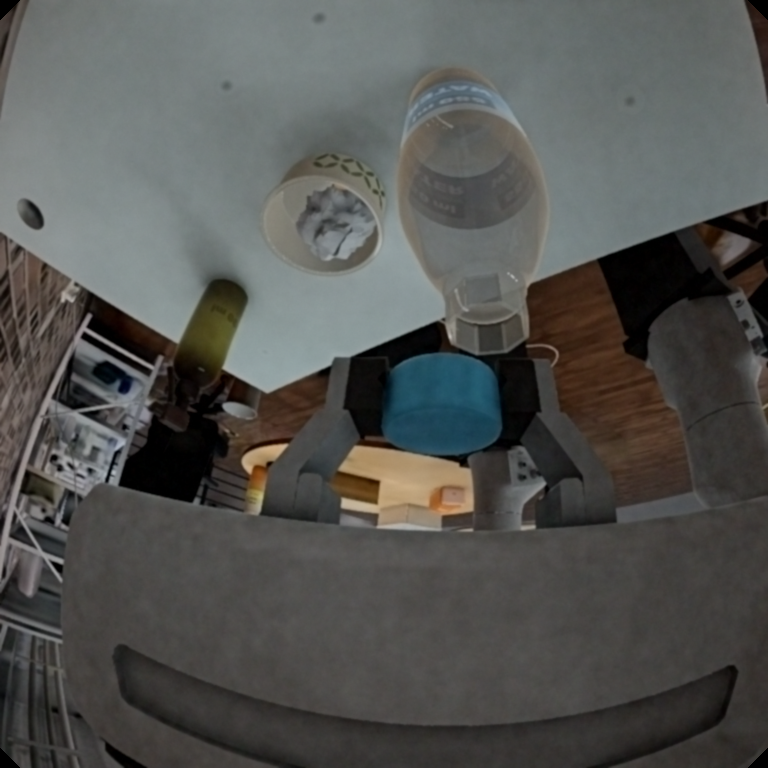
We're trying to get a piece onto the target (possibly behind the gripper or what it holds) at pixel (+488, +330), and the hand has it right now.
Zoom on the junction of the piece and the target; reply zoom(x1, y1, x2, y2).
zoom(320, 240, 570, 490)
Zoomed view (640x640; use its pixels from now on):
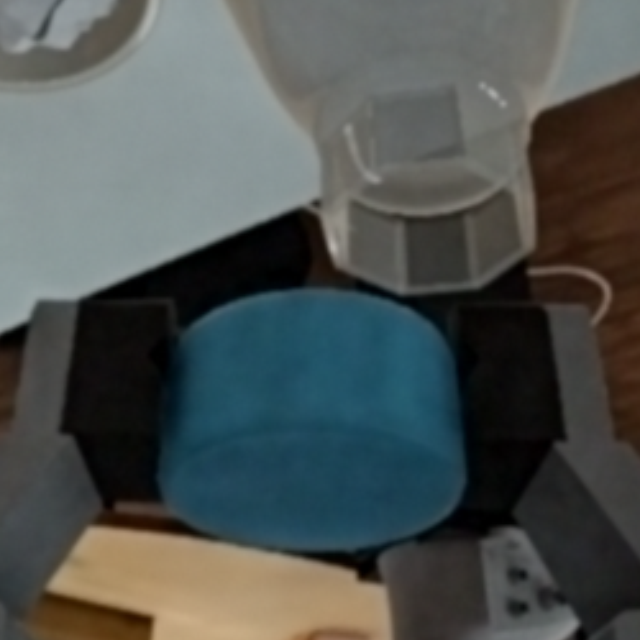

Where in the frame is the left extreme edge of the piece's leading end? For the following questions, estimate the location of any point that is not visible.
(169, 377)

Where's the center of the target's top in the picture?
(430, 231)

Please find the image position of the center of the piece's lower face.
(311, 371)

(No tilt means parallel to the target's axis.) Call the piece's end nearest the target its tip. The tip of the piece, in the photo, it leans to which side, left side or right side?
left

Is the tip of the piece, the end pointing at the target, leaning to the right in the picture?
No

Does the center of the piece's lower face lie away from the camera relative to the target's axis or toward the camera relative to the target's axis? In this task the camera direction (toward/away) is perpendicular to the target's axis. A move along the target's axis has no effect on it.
Away

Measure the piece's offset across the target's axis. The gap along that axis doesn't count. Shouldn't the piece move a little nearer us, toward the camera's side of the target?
Yes

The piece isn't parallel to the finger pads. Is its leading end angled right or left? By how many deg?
0°

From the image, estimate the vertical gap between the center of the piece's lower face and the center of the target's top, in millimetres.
16.4 mm

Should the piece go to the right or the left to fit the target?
It should go to the right.

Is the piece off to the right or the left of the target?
It's off to the left.

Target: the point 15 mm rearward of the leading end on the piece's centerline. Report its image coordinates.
(311, 499)

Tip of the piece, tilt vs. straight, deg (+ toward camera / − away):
-2°

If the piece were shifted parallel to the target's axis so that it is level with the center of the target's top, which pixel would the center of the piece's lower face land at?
(313, 249)
